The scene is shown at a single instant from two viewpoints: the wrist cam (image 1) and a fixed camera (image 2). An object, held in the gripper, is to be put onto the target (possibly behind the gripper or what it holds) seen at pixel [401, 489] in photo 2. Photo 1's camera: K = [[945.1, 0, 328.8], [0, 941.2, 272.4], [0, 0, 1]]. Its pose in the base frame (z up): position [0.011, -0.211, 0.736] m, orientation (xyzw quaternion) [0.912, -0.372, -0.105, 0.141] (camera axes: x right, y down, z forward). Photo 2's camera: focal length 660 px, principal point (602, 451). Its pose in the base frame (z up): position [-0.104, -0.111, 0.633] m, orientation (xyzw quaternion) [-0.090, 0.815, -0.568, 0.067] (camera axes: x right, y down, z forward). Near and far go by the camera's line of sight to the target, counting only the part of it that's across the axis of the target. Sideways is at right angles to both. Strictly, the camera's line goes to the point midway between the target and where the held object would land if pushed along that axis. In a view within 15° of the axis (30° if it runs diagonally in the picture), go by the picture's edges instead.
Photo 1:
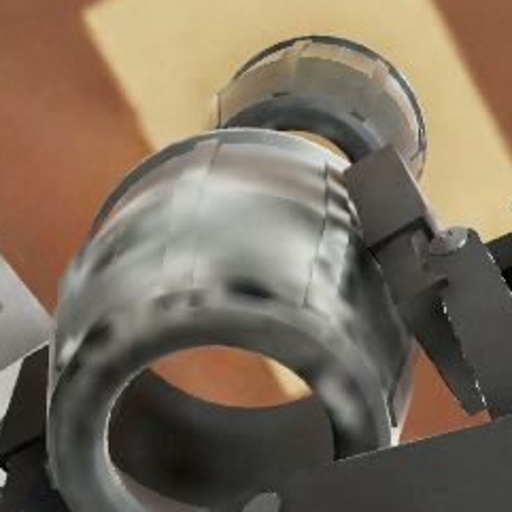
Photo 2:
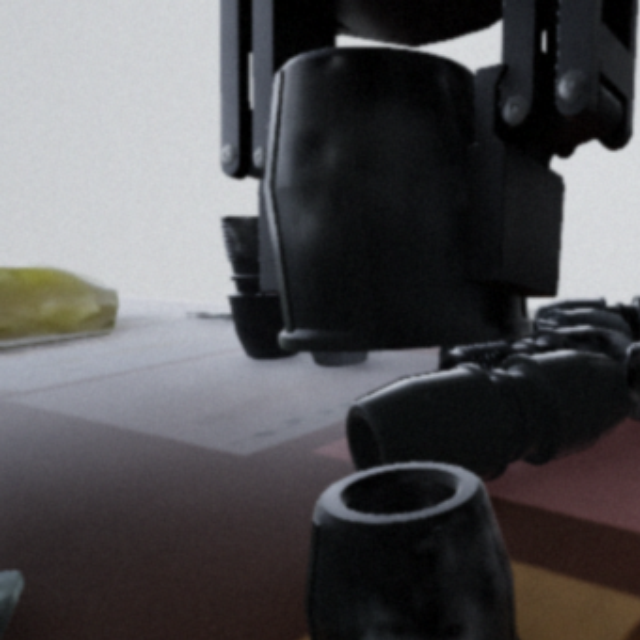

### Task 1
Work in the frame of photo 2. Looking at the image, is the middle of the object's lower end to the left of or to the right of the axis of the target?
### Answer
Right
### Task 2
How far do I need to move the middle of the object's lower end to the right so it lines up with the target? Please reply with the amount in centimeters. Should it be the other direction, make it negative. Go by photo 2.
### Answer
-0.5
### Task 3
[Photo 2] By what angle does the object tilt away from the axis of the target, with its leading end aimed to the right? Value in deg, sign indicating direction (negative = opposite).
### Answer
0.3
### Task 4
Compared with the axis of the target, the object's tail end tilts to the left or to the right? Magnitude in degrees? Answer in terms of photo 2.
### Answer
Left, 0.3°
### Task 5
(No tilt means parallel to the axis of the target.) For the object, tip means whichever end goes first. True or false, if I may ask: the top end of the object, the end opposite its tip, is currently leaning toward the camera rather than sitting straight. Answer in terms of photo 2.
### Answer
False
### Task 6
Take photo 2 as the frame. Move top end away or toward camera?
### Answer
toward
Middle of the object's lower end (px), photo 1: (248, 285)
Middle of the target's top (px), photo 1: (294, 197)
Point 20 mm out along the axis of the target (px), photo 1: (278, 230)
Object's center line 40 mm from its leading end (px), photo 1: (223, 425)
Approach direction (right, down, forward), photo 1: [0.09, -0.33, 0.94]
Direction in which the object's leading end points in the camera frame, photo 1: [-0.02, -0.36, 0.93]
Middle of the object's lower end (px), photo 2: (412, 339)
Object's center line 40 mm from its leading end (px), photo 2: (387, 114)
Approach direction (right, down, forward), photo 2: [0.01, 0.94, 0.35]
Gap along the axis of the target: 3.2 cm
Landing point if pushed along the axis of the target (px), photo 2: (428, 489)
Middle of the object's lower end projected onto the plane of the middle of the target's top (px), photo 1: (278, 223)
